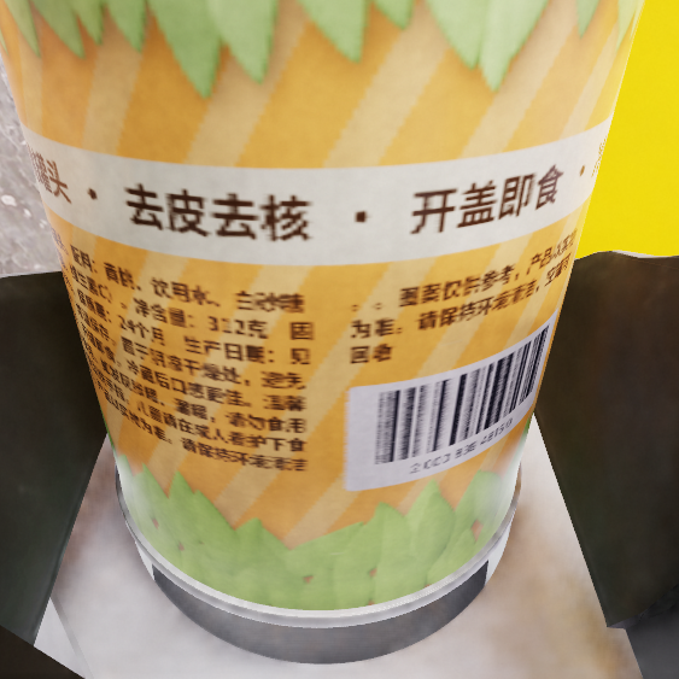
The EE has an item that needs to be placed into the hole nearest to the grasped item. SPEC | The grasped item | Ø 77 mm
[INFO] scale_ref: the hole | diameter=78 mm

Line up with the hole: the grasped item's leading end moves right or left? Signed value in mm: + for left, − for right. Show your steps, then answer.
Leading end at (317, 439), hole at (319, 456)
Gap along the axis ≈ 6.7 mm
Pushed straight in, it lands at (316, 458)
Its miss has a component of 2.4 px left
Scale that way ≈ 4.8 px/mm
Offset = 2.4 / 4.8 = 0.5 mm
=> -0.5
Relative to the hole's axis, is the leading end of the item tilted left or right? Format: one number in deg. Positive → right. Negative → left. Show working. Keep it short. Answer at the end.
Leading end at (317, 439)
50 mm back along its center line: (315, 197)
If it were straight, that would be at (317, 223)
The difference has a component of 3.1 px left
At about 6.86 px/mm, that's 3.1 / 6.86 = 0.5 mm
Its tail end leans asin(0.5 / 50) = 1° that way, so its leading end points right
=> 1
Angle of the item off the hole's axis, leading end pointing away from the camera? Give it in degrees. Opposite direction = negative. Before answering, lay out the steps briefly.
Leading end at (317, 439)
50 mm back along its center line: (315, 197)
If it were straight, that would be at (317, 223)
The difference has a component of 29.9 px away from the camera
At about 3.59 px/mm, that's 29.9 / 3.59 = 8.3 mm
Its tail end leans asin(8.3 / 50) = 10° that way, so its leading end points towards the camera
=> -10
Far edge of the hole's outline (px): (319, 329)
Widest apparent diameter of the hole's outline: 385 px
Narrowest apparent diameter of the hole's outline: 332 px
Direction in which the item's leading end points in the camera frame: [0.02, 0.84, 0.55]
